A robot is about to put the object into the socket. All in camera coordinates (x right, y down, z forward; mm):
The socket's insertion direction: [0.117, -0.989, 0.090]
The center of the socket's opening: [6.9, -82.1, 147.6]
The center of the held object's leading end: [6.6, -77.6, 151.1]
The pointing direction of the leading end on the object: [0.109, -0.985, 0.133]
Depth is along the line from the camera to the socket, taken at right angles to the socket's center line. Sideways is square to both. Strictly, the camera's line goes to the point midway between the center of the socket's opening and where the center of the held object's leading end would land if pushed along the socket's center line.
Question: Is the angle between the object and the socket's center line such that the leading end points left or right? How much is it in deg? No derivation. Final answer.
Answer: 0°
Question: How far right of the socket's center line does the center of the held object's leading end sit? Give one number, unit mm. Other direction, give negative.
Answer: 0.3
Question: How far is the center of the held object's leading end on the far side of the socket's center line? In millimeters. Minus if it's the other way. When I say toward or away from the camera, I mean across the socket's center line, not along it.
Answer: 3.9
